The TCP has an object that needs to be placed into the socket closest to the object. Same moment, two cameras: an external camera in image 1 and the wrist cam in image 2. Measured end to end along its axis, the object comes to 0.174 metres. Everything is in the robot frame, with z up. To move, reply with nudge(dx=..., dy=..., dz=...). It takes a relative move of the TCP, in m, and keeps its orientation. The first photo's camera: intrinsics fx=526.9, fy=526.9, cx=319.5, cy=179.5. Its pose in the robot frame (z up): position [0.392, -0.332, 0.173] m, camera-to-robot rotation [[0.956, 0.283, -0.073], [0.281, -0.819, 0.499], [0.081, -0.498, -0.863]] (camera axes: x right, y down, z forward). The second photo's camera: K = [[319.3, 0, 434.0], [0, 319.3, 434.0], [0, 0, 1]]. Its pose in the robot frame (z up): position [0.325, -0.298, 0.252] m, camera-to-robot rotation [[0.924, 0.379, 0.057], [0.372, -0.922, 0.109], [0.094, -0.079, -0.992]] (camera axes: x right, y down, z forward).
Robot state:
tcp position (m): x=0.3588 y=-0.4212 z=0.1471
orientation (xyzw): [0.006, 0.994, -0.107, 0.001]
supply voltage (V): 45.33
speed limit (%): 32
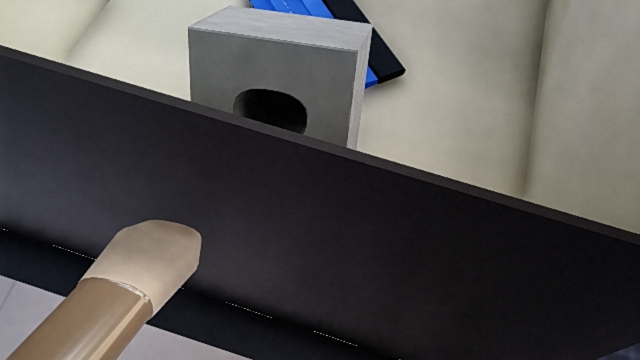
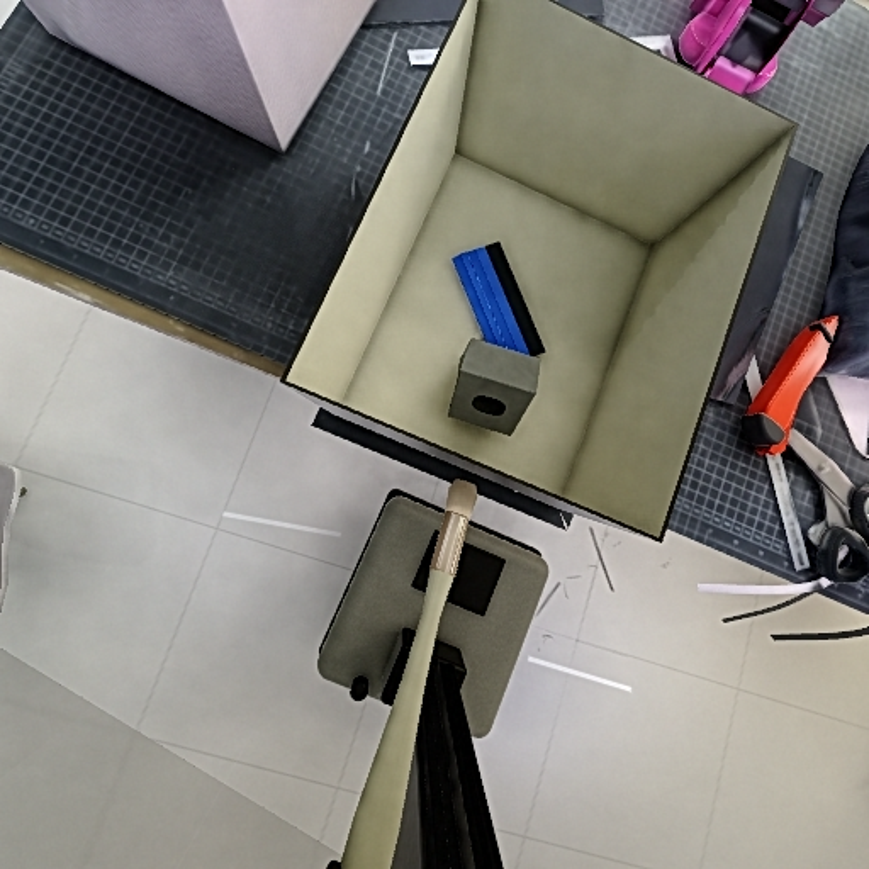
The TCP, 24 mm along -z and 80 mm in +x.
nudge(dx=0.0800, dy=0.0000, dz=-0.0240)
